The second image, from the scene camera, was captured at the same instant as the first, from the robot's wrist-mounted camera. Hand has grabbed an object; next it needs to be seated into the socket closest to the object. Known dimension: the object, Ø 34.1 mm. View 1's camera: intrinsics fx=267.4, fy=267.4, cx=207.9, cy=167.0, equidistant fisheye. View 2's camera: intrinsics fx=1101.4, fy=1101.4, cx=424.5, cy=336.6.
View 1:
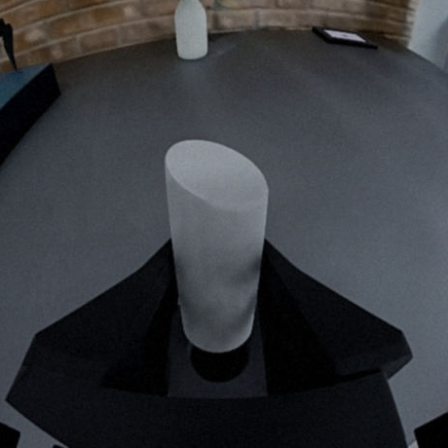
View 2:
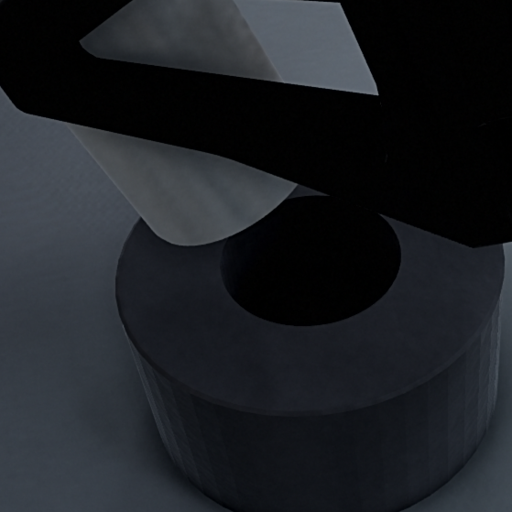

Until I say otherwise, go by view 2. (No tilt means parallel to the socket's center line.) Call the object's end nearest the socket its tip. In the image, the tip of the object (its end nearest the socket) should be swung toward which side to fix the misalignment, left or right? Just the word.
left

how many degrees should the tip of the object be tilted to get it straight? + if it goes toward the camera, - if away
-8°

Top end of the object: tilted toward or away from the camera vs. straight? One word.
away

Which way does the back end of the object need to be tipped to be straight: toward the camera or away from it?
The back end needs to be tipped toward the camera.

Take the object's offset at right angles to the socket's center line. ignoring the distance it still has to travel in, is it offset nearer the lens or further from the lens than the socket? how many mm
further from the lens, 3 mm

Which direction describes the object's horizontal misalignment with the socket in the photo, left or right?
Left

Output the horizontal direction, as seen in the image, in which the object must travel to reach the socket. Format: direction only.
right
